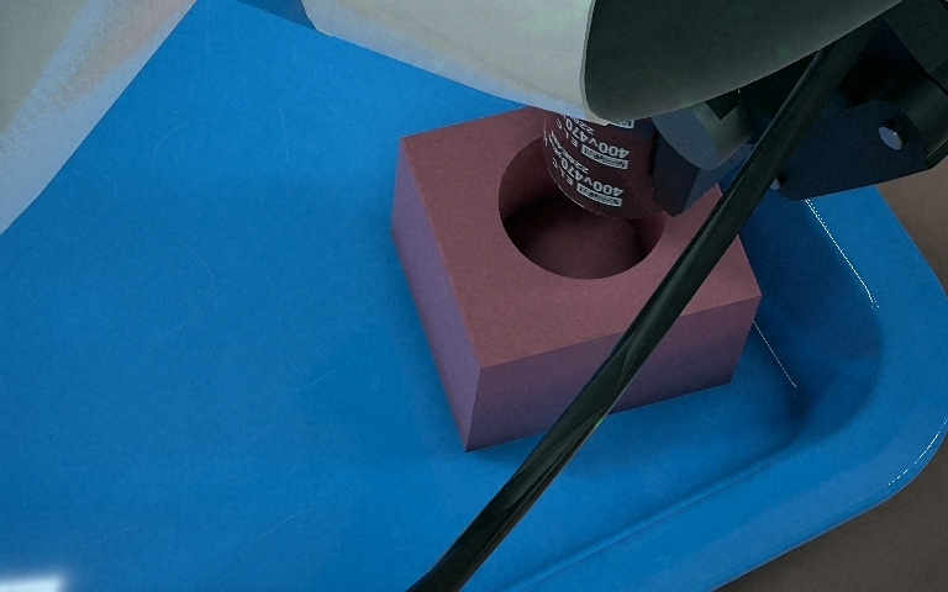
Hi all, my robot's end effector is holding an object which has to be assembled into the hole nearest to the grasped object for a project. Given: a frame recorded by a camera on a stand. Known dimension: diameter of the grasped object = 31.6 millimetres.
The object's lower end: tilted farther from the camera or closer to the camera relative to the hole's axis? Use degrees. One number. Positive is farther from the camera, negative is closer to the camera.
3
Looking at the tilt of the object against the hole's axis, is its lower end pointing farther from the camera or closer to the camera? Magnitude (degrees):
Farther, 3°
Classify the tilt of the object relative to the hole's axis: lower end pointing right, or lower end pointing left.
Right
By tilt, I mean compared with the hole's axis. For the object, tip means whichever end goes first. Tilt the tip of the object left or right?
Left
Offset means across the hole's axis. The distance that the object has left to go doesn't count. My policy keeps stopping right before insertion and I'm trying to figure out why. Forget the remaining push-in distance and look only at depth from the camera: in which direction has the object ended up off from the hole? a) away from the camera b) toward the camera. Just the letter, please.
a
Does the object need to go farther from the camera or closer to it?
Closer to the camera, by 12.2 mm.
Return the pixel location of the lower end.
(624, 146)
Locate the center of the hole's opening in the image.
(582, 203)
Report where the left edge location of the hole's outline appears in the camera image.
(500, 184)
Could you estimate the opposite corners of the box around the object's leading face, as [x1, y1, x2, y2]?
[542, 74, 706, 220]
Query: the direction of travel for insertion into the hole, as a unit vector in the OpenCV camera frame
[-0.07, 0.44, 0.89]
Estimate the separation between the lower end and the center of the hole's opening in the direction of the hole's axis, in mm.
3.6 mm
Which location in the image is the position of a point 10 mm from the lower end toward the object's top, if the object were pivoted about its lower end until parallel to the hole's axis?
(630, 121)
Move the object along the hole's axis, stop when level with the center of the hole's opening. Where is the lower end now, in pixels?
(622, 155)
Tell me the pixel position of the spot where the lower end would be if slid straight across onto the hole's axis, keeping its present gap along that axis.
(584, 194)
